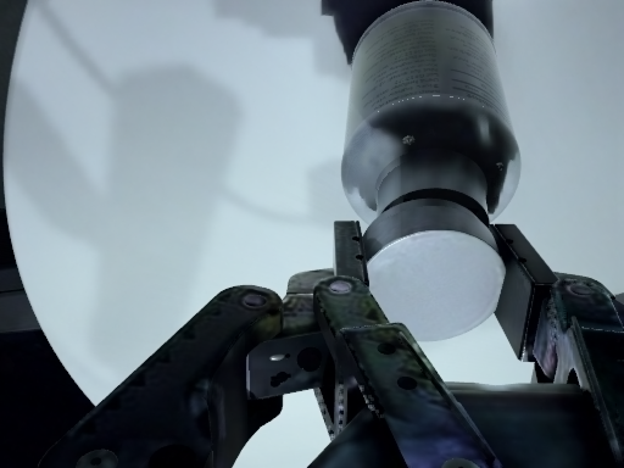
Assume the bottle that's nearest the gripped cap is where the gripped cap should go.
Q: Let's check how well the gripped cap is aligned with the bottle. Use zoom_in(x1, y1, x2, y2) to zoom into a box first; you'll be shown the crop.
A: zoom_in(340, 120, 550, 330)
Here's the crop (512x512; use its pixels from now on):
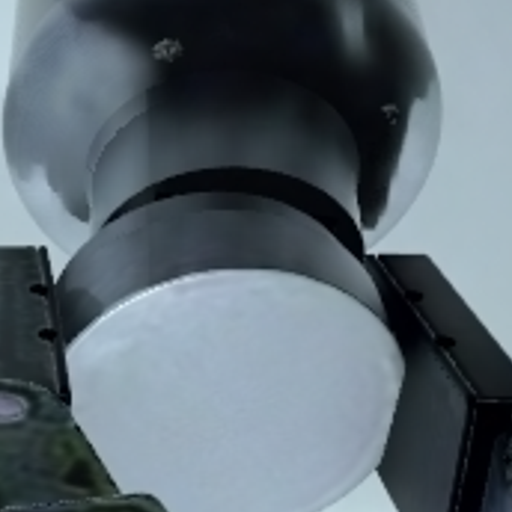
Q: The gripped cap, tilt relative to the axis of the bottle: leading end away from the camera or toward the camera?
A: away
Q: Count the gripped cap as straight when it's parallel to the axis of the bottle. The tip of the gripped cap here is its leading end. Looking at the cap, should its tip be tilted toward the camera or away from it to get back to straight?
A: toward
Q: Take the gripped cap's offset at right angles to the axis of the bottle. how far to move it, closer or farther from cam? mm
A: closer, 2.7 mm
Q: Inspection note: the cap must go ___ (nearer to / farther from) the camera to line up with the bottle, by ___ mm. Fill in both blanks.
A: Nearer to, 2.7 mm
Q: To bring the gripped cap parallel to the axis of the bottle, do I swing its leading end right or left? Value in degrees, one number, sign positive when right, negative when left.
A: 6
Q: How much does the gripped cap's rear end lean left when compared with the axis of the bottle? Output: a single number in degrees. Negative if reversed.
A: -6
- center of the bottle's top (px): (225, 269)
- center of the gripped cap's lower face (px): (201, 322)
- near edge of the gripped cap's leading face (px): (191, 193)
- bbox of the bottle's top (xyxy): [88, 166, 366, 358]
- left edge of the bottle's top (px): (88, 276)
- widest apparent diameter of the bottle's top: 278 px
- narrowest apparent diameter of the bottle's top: 191 px
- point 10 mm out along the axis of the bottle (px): (228, 330)
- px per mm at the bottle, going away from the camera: 5.9
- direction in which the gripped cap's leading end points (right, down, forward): [0.01, -0.59, 0.81]
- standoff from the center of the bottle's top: 6.0 mm
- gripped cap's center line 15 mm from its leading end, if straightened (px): (206, 421)
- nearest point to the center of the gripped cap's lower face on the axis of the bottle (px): (227, 305)
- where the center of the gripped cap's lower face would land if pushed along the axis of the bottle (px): (200, 285)
